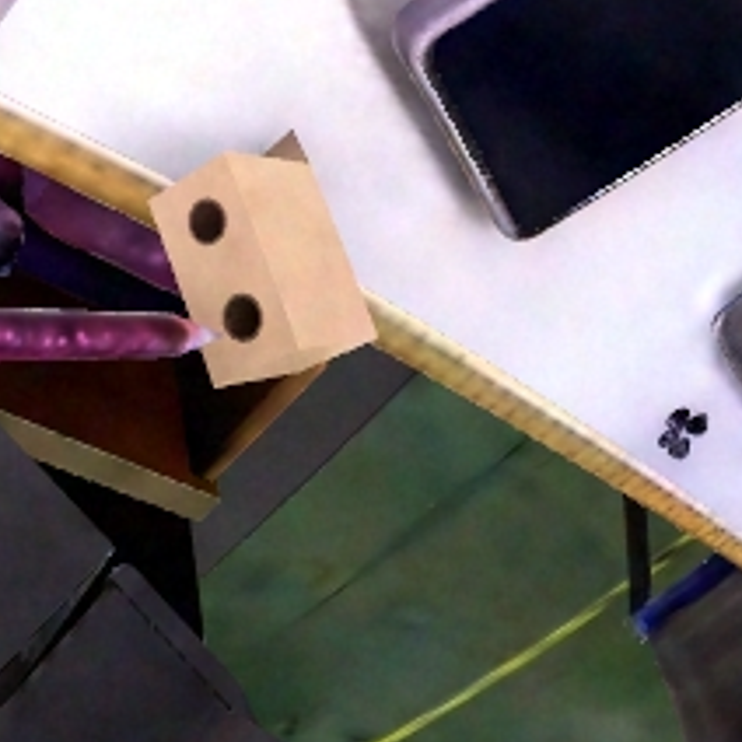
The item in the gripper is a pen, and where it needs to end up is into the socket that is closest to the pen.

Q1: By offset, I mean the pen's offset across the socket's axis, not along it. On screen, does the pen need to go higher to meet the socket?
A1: Yes

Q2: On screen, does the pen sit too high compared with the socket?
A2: No

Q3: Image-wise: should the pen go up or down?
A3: Up

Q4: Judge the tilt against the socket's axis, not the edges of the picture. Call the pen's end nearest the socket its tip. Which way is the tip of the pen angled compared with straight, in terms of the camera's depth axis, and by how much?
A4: Toward the camera, 4°

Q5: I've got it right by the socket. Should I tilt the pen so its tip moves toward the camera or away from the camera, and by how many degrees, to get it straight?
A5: Tip away from the camera, 4°

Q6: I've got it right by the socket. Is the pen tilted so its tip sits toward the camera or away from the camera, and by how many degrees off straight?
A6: Tip toward the camera, 4°

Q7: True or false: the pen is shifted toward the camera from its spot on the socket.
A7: True

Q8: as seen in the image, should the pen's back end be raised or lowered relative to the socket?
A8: it should be lowered.
